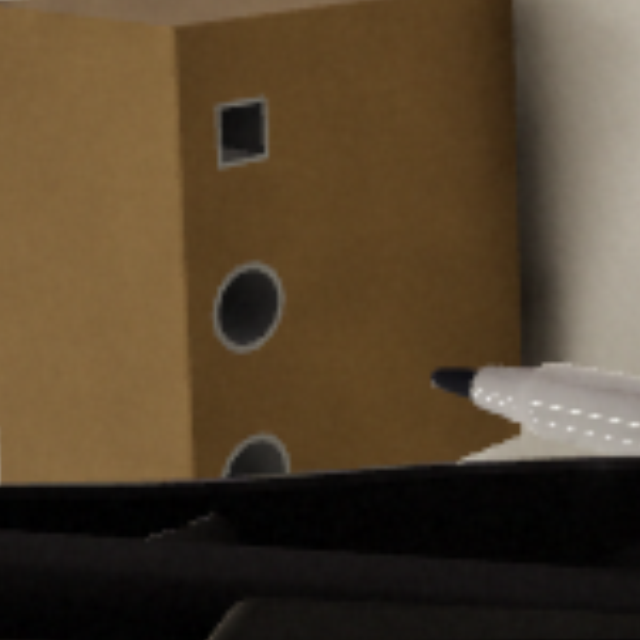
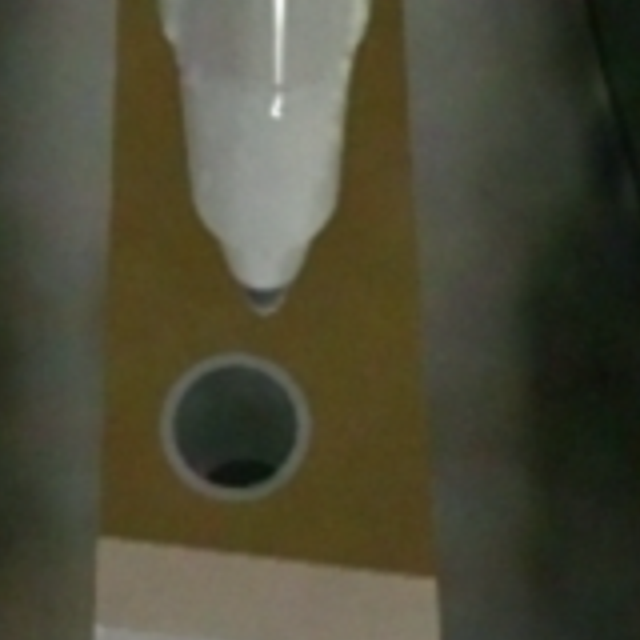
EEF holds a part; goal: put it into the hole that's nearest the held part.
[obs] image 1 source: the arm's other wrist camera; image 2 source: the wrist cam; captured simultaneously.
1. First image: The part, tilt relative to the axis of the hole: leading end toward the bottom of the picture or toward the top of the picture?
down
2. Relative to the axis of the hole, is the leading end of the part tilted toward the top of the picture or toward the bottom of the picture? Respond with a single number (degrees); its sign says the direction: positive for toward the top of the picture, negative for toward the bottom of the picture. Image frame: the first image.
-3
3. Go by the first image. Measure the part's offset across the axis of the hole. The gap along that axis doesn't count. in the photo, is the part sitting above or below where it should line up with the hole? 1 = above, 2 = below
2
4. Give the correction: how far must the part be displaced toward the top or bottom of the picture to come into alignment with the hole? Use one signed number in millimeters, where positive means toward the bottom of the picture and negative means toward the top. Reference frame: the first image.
-2 mm
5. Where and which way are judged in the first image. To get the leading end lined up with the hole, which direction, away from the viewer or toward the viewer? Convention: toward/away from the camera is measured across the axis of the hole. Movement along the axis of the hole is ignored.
toward
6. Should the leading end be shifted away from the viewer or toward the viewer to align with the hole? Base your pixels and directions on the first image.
toward
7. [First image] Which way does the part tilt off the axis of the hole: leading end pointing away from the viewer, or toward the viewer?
toward
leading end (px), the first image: [432, 376]
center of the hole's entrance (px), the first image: [248, 307]
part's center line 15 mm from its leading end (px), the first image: [542, 398]
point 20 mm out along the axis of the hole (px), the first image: [361, 336]
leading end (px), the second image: [265, 302]
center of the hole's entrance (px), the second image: [235, 426]
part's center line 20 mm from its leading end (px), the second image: [264, 155]
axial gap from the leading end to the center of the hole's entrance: 31 mm
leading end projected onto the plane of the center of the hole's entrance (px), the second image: [272, 425]
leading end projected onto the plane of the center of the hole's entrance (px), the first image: [252, 327]
